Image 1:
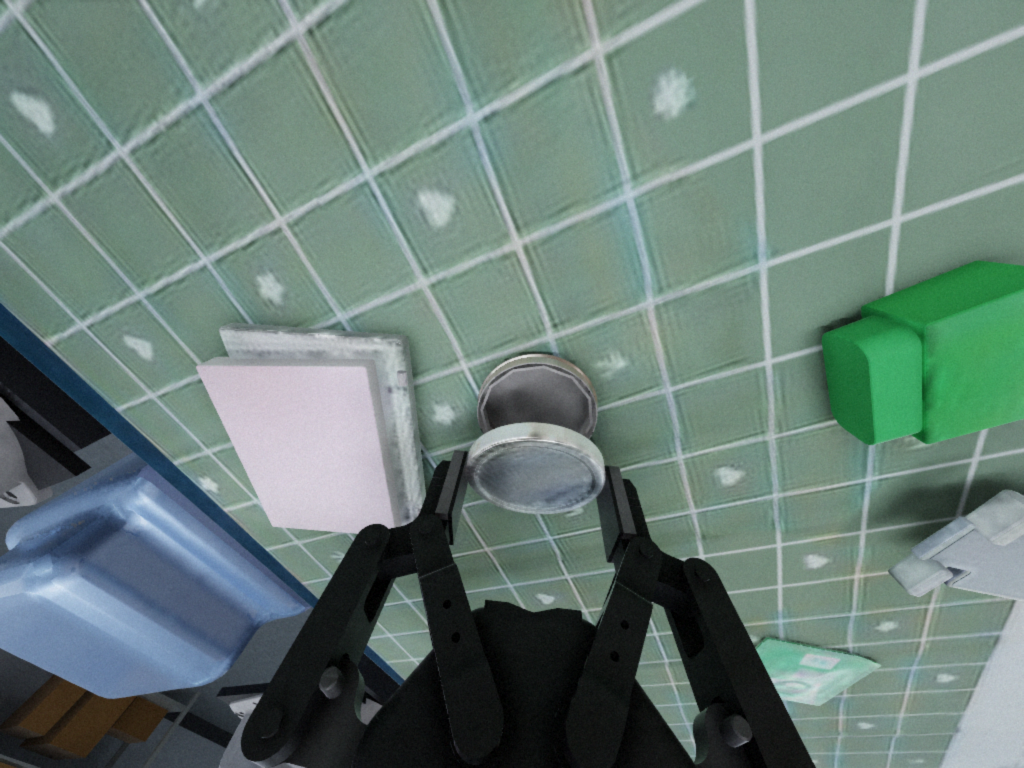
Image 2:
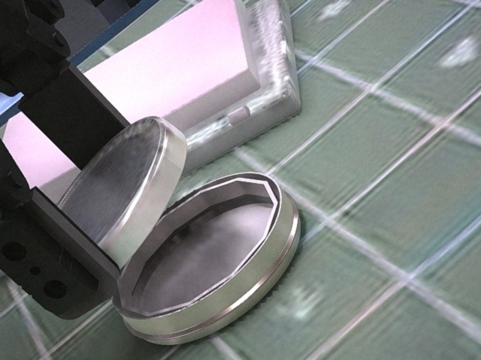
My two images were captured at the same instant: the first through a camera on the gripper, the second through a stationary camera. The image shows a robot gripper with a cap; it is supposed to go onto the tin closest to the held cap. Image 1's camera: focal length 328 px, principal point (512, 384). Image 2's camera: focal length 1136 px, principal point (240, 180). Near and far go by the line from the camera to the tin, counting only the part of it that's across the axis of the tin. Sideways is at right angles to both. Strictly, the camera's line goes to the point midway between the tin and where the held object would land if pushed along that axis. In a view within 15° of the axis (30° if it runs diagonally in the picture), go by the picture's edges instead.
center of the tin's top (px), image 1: (536, 417)
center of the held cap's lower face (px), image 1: (534, 466)
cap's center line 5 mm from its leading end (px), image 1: (534, 475)
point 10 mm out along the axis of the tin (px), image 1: (535, 428)
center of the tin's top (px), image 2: (194, 242)
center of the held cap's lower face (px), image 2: (115, 218)
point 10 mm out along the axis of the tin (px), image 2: (176, 220)
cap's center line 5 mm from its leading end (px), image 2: (103, 209)
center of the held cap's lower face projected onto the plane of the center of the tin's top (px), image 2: (154, 264)
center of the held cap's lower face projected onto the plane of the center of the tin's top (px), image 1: (535, 440)

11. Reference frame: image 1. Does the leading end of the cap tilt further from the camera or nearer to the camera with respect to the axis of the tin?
nearer

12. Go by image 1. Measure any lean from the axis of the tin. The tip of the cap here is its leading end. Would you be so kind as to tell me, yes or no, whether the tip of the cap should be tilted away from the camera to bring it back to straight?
Yes

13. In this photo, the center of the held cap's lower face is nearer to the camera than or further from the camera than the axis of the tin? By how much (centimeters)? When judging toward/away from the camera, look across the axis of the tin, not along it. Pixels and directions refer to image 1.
1.51 cm further

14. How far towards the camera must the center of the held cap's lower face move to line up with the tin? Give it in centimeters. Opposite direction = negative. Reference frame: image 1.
1.51

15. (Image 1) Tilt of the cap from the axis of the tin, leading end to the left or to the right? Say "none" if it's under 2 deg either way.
none

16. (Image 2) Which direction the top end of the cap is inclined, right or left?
It is inclined to the left.

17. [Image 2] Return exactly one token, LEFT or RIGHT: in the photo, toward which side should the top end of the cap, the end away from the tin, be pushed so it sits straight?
RIGHT
